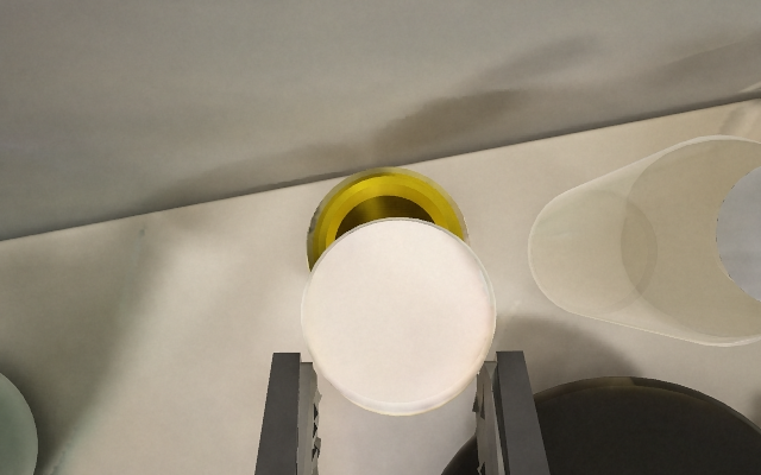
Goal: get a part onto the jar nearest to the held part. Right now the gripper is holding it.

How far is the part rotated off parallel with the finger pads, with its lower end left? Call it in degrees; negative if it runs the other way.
-4
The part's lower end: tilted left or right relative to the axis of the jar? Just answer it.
right
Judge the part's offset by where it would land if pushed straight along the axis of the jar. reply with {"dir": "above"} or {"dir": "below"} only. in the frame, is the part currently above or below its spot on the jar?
{"dir": "below"}
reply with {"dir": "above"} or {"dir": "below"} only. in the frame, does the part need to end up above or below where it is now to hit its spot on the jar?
{"dir": "above"}
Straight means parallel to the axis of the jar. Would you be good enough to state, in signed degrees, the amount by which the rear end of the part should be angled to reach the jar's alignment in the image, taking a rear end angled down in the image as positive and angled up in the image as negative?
+14°
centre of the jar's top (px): (388, 245)
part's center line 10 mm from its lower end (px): (398, 313)
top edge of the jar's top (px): (388, 175)
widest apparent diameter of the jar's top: 141 px
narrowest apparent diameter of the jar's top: 139 px
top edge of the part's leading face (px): (400, 236)
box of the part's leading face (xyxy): [310, 236, 490, 415]
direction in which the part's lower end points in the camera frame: [0.05, 0.27, 0.96]
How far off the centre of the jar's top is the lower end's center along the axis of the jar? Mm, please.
Unclear from nearly end-on: probably 0 to 14 mm. A look from the side would settle it.
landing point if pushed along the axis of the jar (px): (399, 320)
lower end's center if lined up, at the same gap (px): (388, 244)
